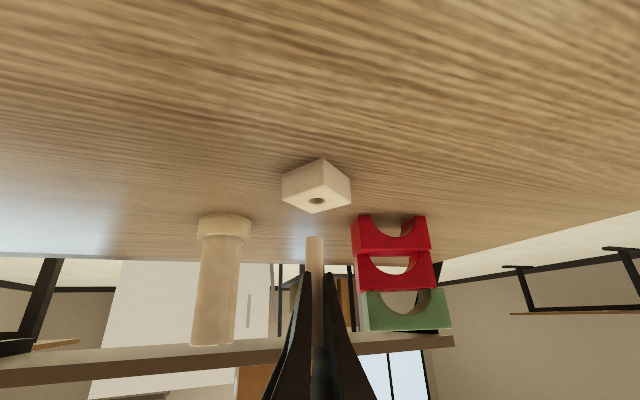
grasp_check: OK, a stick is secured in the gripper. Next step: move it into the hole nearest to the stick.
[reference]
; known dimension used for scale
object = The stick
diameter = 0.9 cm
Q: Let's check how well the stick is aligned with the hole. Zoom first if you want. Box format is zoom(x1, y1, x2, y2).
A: zoom(260, 160, 400, 300)
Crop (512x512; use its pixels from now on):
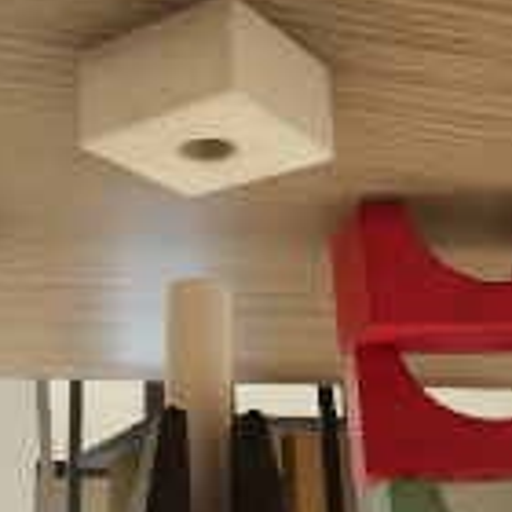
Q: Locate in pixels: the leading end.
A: (198, 285)
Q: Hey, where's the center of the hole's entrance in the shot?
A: (207, 152)
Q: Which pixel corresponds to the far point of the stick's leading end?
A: (199, 293)
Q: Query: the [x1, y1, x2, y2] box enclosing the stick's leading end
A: [166, 276, 230, 293]
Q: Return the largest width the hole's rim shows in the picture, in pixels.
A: 61 px
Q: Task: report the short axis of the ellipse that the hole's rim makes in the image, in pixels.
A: 24 px
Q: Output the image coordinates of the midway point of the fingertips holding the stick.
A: (207, 424)
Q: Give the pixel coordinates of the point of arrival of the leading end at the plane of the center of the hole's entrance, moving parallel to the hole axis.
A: (194, 137)
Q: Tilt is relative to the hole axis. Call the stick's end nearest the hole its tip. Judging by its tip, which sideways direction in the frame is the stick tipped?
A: Right
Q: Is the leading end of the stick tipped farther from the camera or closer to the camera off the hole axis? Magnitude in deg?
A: 0°
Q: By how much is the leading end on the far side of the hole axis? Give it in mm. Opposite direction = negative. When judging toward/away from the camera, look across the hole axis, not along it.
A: -5.9
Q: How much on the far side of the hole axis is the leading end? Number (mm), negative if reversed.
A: -5.9
